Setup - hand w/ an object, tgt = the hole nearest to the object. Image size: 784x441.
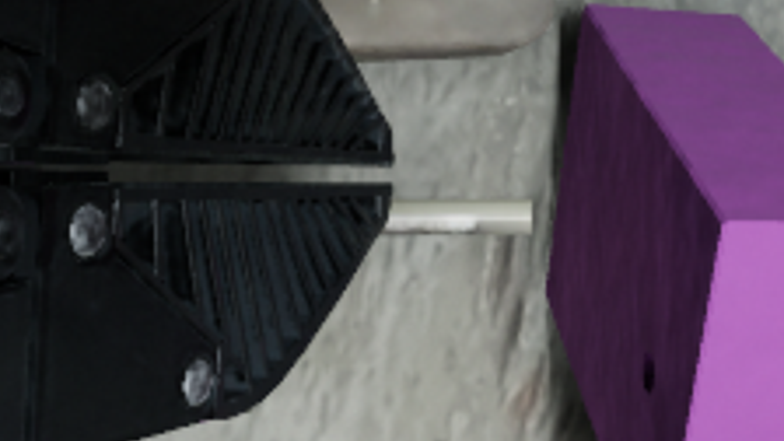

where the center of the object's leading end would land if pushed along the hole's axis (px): (650, 218)
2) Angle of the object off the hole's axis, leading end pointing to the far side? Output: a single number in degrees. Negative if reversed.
-12
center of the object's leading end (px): (531, 217)
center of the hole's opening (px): (648, 372)
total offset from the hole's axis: 21.3 mm
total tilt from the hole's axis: 12°
